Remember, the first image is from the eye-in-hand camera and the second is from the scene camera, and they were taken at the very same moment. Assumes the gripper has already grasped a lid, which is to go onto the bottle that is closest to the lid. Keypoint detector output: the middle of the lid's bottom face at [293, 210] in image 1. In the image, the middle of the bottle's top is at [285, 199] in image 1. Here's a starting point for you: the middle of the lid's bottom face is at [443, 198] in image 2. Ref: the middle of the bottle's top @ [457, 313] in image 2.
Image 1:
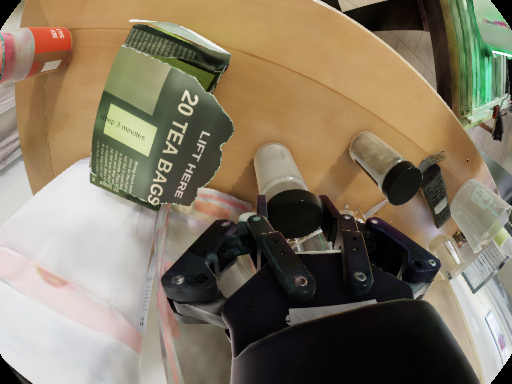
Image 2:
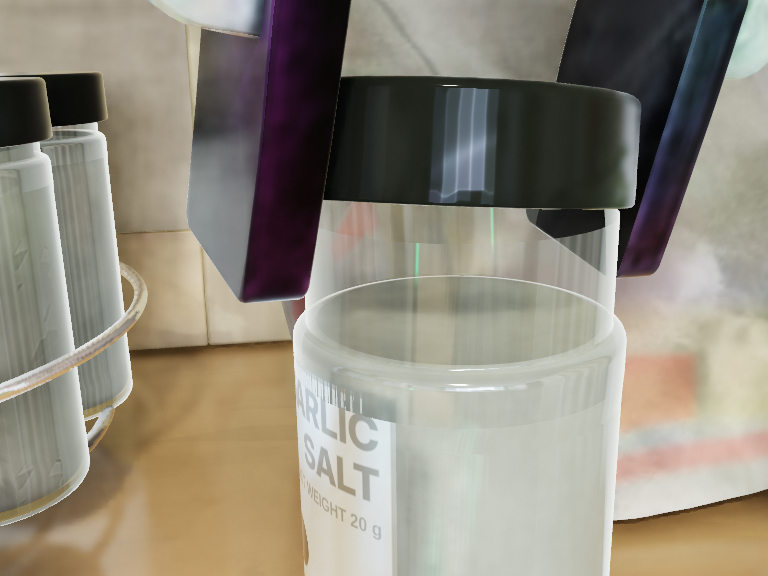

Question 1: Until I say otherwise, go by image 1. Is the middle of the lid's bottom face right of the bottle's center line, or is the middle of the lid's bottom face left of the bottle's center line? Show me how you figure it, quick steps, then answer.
Leading end at [293, 210], bottle at [285, 199]
Gap along the axis ≈ 15.7 mm
Pushed straight on, it lands at [289, 198]
Its miss has a component of 3.7 px right
Scale that way ≈ 1.17 px/mm
Offset = 3.7 / 1.17 = 3.2 mm
Answer: right
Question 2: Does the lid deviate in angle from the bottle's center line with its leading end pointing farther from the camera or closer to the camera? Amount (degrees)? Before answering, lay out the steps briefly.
If it were straight, the lid would be seen about 44° from end-on
It's seen about 47° from end-on
Its tail end leans 47 - 44 = 3° farther from the camera, so its leading end points closer to the camera
Answer: closer, 3 degrees
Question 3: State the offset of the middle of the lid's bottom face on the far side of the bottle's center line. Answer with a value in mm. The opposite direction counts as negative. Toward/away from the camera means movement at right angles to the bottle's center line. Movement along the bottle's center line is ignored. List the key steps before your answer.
Image 1: leading end at [293, 210], bottle at [285, 199]
Image 2: leading end at [443, 198], bottle at [457, 313]
Let g be the gap along the axis, d the offset away from image 1's camera, and s the offset to the right in image 1
s ≈ 3.2 mm
In image 1 it looks 10.0 mm out along the axis: 0.65 g + 0.76 d - 0.01 s = 10.0
In image 2 it looks 14.1 mm out along the axis: 0.95 g + 0.18 d - 0.25 s = 14.1
Solving: g = 15.7 mm, d = -0.3 mm
Answer: -0.3
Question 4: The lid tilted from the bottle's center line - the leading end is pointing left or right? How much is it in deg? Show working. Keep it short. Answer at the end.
Leading end at [293, 210]
10 mm back along its center line: [294, 219]
If it were straight, that would be at [296, 218]
The difference has a component of 1.8 px left
At about 1.31 px/mm, that's 1.8 / 1.31 = 1.4 mm
Its tail end leans asin(1.4 / 10) = 8° that way, so its leading end points right
Answer: right, 8 degrees
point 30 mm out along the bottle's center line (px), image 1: [293, 224]
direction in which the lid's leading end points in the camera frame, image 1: [0.03, -0.67, 0.75]
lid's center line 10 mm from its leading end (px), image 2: [447, 115]
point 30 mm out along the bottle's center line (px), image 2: [459, 77]
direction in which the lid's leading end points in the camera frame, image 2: [-0.04, 0.99, 0.14]
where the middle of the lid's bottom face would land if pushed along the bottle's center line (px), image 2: [442, 319]
